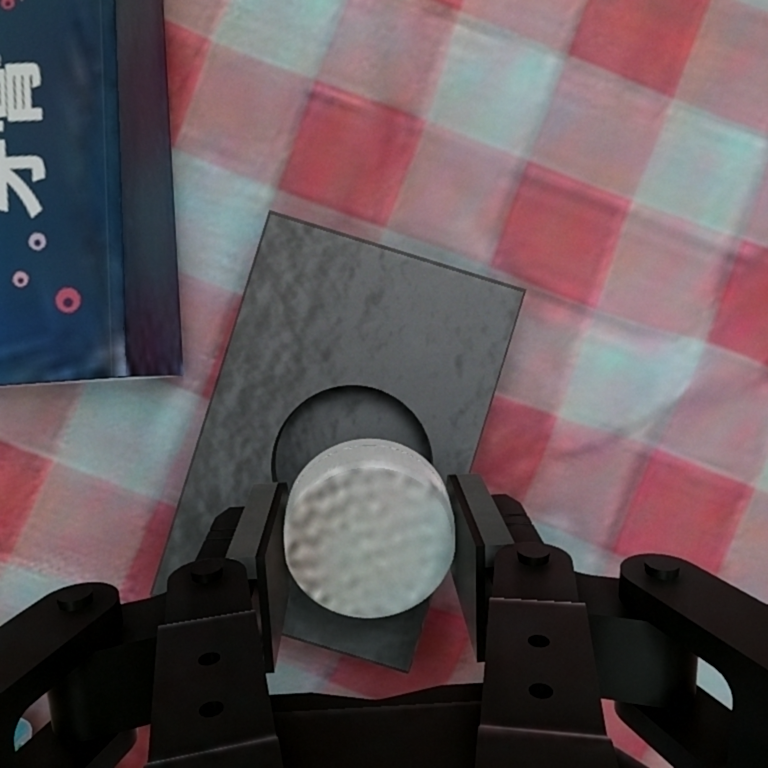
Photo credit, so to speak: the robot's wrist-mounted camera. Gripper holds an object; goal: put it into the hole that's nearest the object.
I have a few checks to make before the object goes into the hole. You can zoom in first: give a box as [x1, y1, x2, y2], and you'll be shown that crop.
[240, 240, 640, 640]
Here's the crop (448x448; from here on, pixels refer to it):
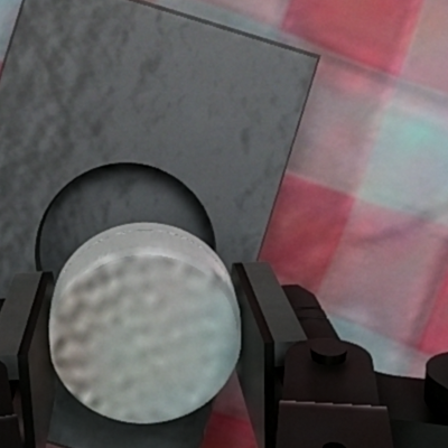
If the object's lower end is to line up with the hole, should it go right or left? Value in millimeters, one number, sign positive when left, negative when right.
4
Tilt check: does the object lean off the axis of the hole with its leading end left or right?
Left
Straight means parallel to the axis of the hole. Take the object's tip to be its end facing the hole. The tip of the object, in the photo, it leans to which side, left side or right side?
left
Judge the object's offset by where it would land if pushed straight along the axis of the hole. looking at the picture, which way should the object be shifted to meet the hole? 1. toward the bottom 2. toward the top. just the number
2
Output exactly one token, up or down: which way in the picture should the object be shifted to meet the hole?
up
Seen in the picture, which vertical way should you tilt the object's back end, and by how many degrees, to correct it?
Up, 16°
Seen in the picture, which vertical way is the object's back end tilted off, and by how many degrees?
Down, 16°
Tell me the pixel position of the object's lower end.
(144, 308)
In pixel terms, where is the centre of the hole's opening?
(125, 253)
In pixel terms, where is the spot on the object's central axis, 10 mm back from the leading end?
(145, 331)
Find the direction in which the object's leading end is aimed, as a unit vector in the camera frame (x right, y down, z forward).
[-0.04, -0.27, 0.96]
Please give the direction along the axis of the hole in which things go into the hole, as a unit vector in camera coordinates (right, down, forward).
[-0.01, 0.01, 1.00]
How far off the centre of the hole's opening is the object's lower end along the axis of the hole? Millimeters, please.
Can't tell exactly when looking along the axis: about 11 to 30 mm. A side view would help.
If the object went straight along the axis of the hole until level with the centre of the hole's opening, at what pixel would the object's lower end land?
(145, 292)
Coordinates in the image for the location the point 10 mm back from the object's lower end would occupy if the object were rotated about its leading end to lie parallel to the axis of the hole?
(143, 317)
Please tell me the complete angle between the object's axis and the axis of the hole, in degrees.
16 deg
